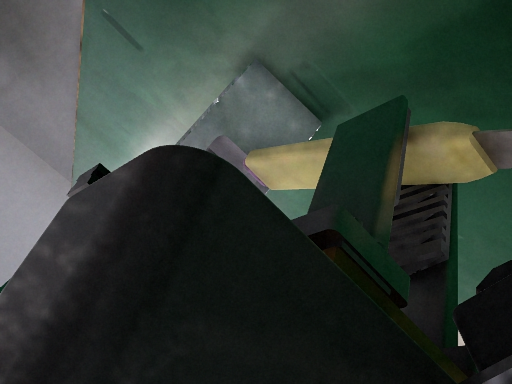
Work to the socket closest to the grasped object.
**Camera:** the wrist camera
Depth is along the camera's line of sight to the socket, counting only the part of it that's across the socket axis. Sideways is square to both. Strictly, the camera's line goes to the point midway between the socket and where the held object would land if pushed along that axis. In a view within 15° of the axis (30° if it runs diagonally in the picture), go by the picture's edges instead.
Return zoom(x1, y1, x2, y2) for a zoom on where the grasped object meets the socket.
zoom(140, 60, 340, 260)
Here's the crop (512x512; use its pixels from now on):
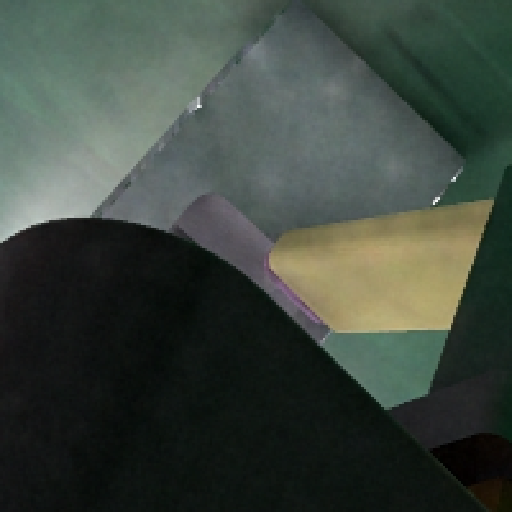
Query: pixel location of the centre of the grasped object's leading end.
(295, 284)
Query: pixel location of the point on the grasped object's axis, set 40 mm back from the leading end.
(452, 269)
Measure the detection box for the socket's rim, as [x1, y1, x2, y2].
[166, 193, 309, 334]
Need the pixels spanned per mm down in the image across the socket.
6.1
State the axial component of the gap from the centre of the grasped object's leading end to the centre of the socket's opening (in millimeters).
3.0 mm
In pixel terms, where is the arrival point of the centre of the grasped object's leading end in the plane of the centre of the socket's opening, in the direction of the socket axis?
(289, 286)
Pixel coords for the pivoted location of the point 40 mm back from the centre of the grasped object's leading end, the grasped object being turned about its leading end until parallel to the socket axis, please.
(386, 250)
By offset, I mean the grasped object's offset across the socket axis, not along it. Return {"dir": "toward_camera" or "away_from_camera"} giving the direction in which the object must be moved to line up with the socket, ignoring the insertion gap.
{"dir": "toward_camera"}
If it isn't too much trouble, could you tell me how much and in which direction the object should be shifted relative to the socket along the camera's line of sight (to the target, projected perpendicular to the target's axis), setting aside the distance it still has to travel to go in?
6.7 mm toward the camera
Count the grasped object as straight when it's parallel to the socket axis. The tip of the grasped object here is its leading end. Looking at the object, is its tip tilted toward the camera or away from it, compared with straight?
toward
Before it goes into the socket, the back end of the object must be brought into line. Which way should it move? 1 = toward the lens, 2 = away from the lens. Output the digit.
1
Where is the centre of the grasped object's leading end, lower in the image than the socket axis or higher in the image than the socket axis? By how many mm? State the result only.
lower, 6.5 mm
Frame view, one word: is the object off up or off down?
down
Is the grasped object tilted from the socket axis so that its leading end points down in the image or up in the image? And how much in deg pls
up, 9°
